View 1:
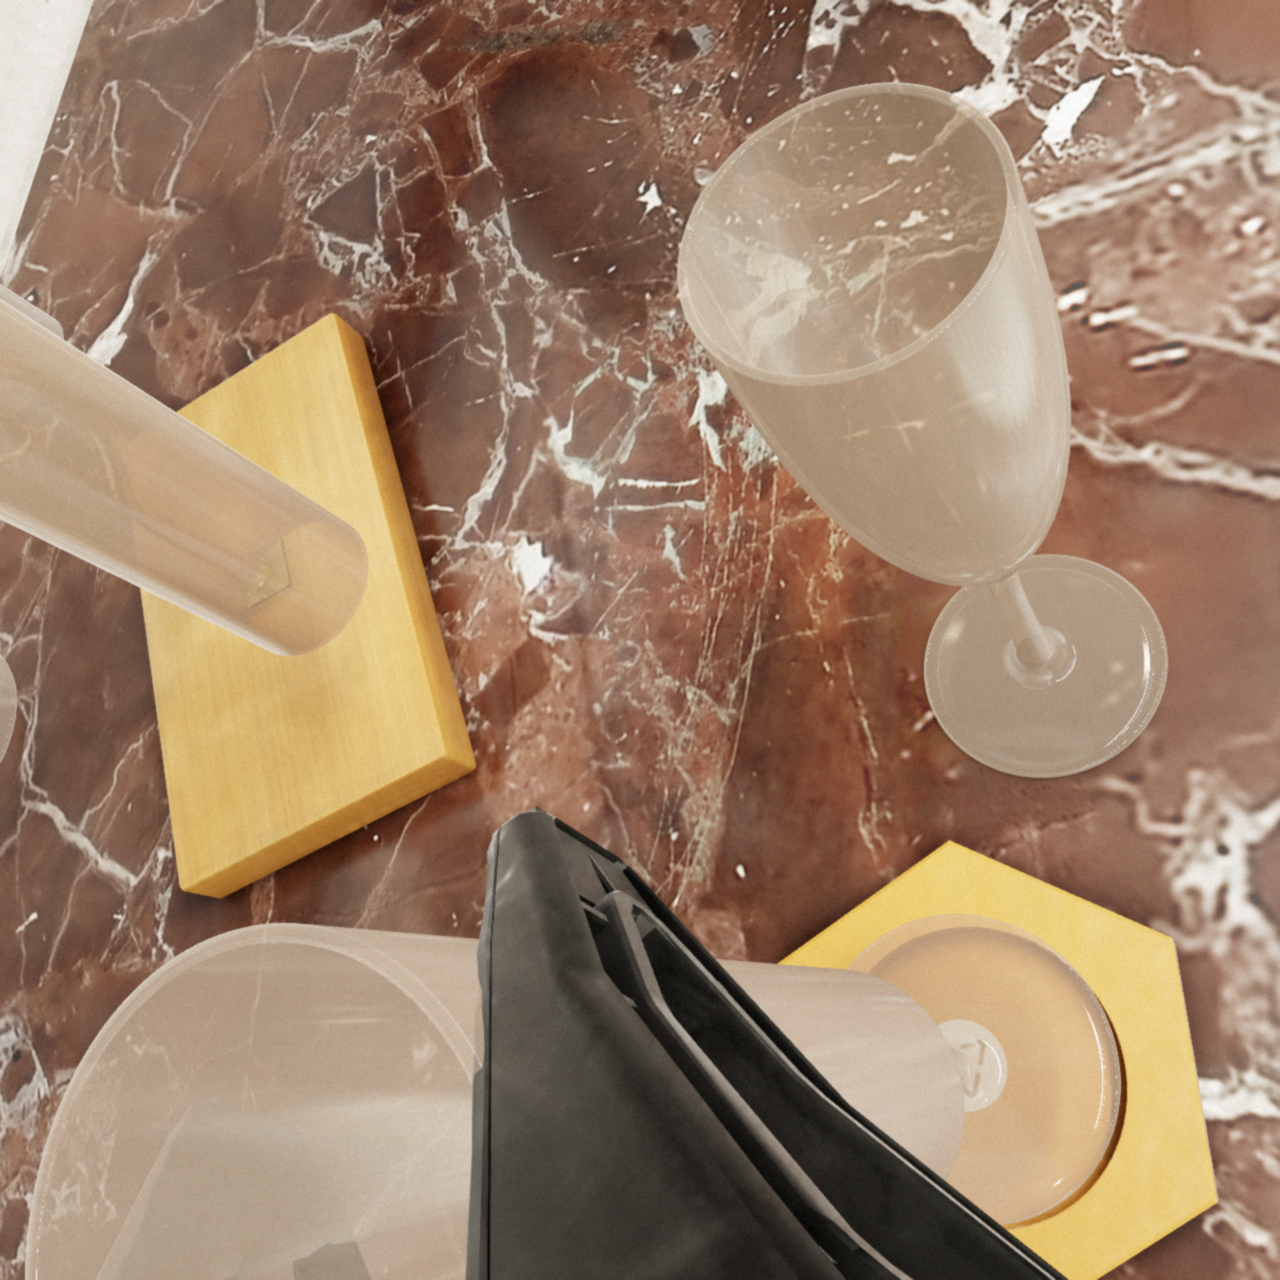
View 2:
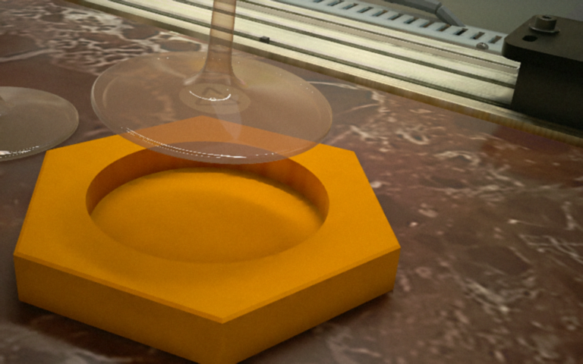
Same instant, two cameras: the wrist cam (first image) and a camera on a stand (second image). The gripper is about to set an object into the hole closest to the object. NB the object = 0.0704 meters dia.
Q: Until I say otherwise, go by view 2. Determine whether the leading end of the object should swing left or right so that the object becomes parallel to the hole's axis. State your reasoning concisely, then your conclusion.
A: Leading end at [214, 104]
30 mm back along its center line: [224, 5]
If it were straight, that would be at [217, 3]
The difference has a component of 7.3 px right
At about 3.66 px/mm, that's 7.3 / 3.66 = 2.0 mm
Its rear end leans asin(2.0 / 30) = 4° that way, so its leading end points left
Answer: right
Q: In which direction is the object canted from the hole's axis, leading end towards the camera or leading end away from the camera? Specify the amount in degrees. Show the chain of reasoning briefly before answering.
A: If it were straight, the object would be seen about 67° from end-on
It's seen about 65° from end-on
Its rear end leans 67 - 65 = 2° towards the camera, so its leading end points away from the camera
Answer: 2 degrees away
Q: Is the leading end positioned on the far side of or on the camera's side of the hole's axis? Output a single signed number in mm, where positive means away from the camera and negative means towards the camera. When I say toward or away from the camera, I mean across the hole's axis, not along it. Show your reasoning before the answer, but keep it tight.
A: Leading end at [214, 104], hole at [210, 193]
Gap along the axis ≈ 28.7 mm
Pushed straight in, it lands at [212, 188]
Its miss has a component of 5.1 px away from the camera
Scale that way ≈ 1.59 px/mm
Offset = 5.1 / 1.59 = 3.2 mm
Answer: 3.2
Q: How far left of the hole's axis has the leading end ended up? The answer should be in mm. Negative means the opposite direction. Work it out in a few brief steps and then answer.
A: Leading end at [214, 104], hole at [210, 193]
Gap along the axis ≈ 28.7 mm
Pushed straight in, it lands at [212, 188]
Its miss has a component of 1.9 px right
Scale that way ≈ 3.22 px/mm
Offset = 1.9 / 3.22 = 0.6 mm
Answer: -0.6
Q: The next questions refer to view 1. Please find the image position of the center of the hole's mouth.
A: [973, 1072]
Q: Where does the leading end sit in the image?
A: [963, 1064]
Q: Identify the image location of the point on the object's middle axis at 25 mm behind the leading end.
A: [941, 1070]
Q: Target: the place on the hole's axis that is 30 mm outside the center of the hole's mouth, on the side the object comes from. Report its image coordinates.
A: [950, 1068]
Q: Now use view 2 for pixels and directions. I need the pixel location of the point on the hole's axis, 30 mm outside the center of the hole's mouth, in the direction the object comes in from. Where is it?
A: [212, 104]
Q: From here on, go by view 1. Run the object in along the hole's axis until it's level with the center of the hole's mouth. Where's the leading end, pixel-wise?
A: [985, 1068]
